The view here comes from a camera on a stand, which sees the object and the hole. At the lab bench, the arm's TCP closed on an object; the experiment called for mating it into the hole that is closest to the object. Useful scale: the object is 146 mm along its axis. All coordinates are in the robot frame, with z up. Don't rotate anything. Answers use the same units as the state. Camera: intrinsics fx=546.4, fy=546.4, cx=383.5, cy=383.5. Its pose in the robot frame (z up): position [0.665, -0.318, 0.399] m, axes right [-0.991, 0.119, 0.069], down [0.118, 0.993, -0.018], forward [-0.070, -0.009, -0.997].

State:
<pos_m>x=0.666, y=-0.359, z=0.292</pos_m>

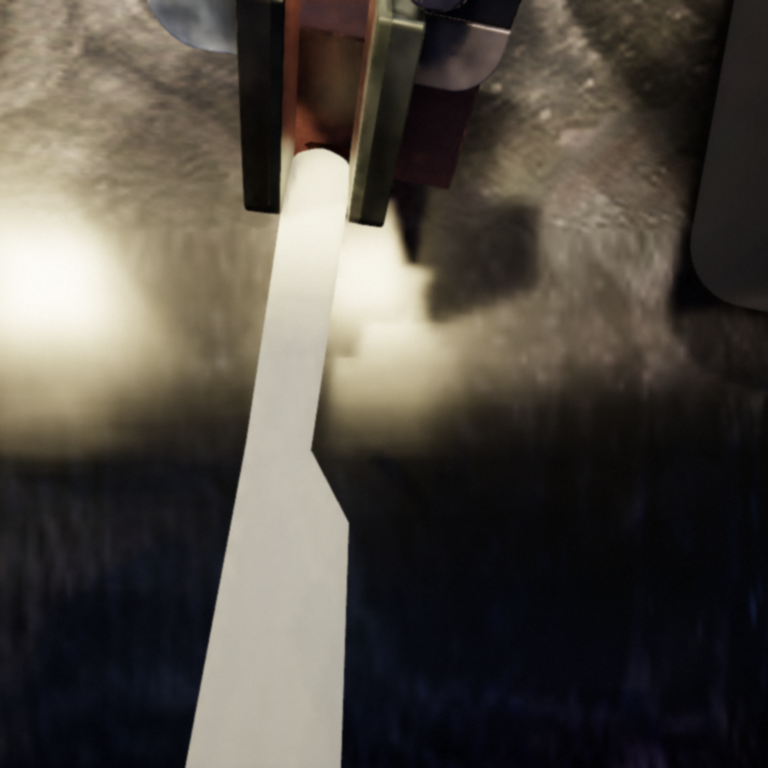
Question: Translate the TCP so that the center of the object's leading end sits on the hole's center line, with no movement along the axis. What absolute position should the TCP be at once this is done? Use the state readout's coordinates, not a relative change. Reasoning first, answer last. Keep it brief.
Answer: Now at x=0.666, y=-0.359, z=0.292
Move by x=-0.001, y=0.003, z=-0.003
x: 0.666 - 0.001 = 0.665
y: -0.359 + 0.003 = -0.356
z: 0.292 - 0.003 = 0.289
Answer: x=0.665, y=-0.356, z=0.289
